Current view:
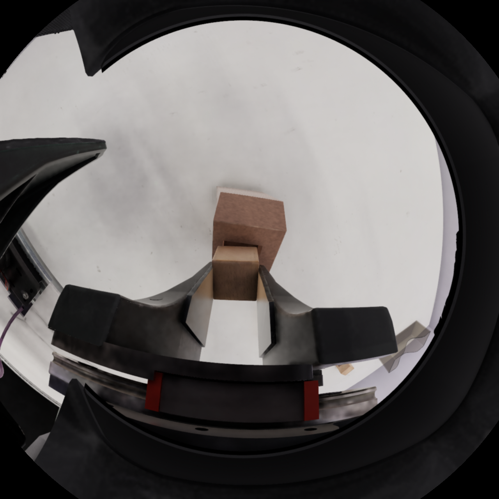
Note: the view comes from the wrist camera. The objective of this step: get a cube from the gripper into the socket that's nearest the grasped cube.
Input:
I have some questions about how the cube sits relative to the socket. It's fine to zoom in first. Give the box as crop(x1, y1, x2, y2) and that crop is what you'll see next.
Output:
crop(170, 190, 280, 300)
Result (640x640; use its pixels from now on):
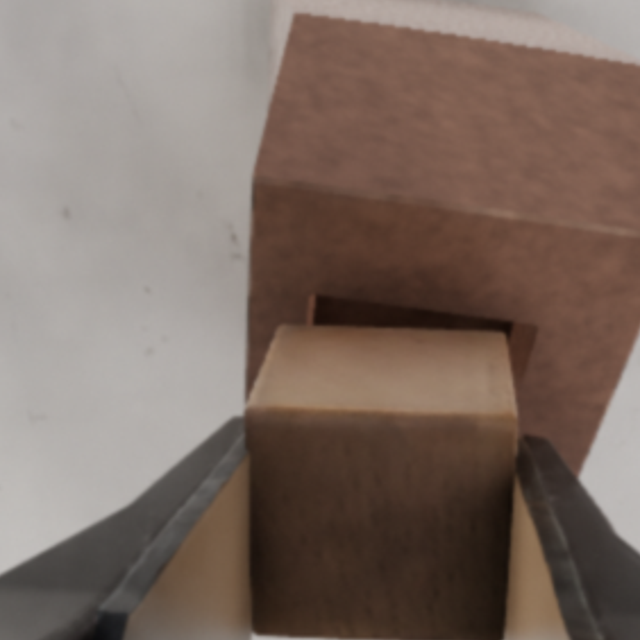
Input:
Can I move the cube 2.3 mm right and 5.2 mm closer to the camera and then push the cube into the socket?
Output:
Not yet. That move goes the wrong way. Tilt the cube's back end 31 degrees farther from the camera, pivoting on its leading end. Roll it 7 degrees clockwise, as seen from its back end. Move the cube 2.3 mm right and 5.2 mm farther from the camera. Then slide it straight in.
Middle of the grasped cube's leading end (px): (389, 430)
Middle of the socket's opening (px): (410, 379)
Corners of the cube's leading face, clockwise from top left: (278, 322), (506, 330), (495, 530), (281, 522)
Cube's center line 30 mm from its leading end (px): (378, 533)
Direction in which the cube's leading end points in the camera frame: [-0.01, -0.33, 0.94]
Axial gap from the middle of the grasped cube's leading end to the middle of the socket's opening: 13.2 mm
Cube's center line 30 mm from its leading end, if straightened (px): (370, 626)
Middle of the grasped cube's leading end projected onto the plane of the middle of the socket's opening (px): (397, 355)
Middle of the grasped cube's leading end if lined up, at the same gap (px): (404, 453)
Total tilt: 31 degrees
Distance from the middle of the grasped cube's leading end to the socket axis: 5.7 mm
